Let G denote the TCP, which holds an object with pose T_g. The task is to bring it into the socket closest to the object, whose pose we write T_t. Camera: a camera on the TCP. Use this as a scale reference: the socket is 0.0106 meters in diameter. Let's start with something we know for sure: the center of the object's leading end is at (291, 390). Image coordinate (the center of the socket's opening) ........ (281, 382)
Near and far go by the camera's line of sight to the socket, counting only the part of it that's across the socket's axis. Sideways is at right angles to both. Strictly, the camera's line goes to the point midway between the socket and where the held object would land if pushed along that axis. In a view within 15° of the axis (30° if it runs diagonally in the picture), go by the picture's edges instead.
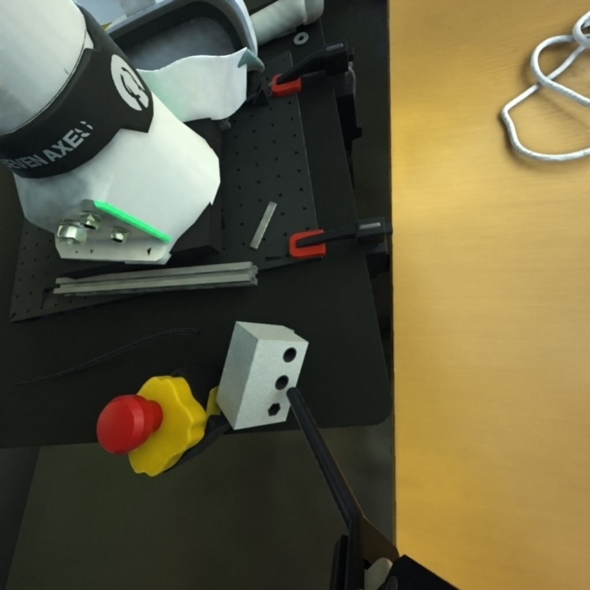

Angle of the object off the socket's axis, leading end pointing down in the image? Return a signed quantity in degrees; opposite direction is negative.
-15
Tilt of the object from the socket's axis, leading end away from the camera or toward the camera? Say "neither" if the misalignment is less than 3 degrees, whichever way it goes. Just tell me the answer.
Away
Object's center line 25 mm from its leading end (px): (303, 415)
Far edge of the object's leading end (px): (294, 393)
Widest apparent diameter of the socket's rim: 14 px
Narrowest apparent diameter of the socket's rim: 9 px
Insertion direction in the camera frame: [-0.57, -0.25, 0.78]
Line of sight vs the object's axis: 45 degrees
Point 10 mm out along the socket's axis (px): (289, 389)
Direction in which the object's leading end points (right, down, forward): [-0.34, -0.36, 0.87]
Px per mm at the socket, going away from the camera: 0.9
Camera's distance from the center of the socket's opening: 22.5 cm
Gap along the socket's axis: 10.6 mm
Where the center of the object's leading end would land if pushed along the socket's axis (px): (283, 383)
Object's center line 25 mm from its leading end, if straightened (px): (311, 409)
